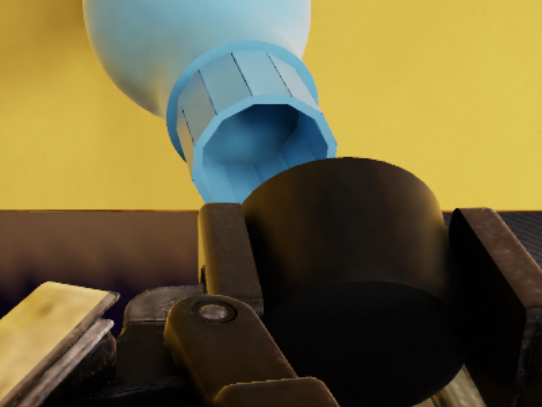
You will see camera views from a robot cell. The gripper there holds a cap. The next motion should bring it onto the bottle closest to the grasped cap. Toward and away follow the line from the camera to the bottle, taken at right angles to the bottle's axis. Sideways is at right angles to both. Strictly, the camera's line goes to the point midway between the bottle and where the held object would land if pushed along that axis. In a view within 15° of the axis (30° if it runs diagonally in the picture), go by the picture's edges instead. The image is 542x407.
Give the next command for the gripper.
Tilt the cap's back end 12 deg right and 10 deg toward the camera, pivoting on its leading end. Shift the cap 6.1 mm left and 2.9 mm away from the camera. Then slide it straight on.
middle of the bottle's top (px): (264, 162)
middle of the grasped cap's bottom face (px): (334, 235)
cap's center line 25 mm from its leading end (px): (353, 348)
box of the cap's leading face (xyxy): [229, 157, 442, 303]
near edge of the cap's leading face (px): (297, 164)
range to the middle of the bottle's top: 21.3 cm
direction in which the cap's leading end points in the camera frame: [0.01, -0.68, 0.73]
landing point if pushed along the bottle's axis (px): (285, 139)
